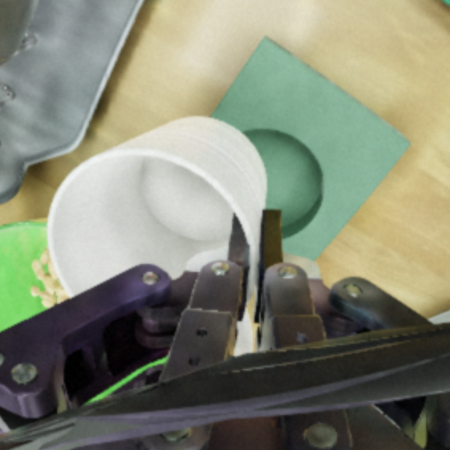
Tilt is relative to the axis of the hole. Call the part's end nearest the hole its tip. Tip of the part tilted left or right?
Right

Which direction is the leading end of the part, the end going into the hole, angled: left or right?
right

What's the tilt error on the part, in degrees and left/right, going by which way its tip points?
3° right

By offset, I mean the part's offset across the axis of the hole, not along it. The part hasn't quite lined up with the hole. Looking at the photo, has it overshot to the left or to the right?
It has overshot to the left.

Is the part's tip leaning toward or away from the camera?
It's leaning away from the camera.

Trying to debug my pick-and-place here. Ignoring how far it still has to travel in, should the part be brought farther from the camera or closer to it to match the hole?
Farther

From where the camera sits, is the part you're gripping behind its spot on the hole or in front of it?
In front

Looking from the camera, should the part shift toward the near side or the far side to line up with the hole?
Far side
